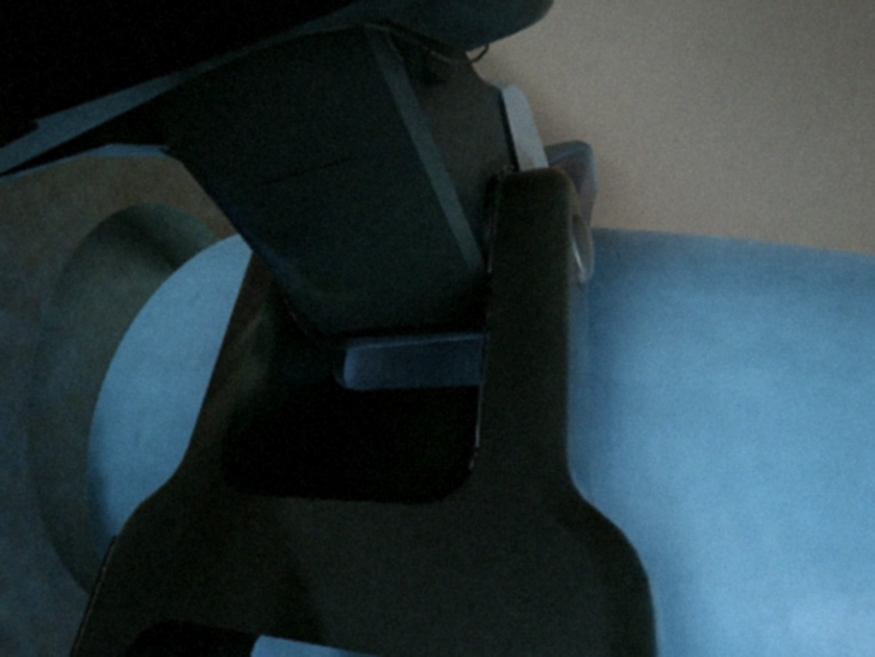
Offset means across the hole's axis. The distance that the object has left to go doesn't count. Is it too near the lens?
Yes
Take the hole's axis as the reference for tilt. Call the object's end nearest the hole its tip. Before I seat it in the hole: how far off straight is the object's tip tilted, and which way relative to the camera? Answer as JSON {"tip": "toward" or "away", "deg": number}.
{"tip": "away", "deg": 24}
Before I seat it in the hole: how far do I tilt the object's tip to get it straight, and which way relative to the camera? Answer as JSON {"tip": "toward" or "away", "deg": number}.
{"tip": "toward", "deg": 24}
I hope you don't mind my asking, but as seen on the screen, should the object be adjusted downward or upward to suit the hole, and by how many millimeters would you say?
Upward, 6.9 mm
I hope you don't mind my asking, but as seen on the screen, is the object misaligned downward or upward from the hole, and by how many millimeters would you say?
Downward, 6.9 mm
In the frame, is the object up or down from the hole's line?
It's down from the line in the frame.
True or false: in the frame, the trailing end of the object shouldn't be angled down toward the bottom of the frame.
True
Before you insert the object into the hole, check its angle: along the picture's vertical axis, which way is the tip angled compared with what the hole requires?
Up
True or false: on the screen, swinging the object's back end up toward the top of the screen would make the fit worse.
False
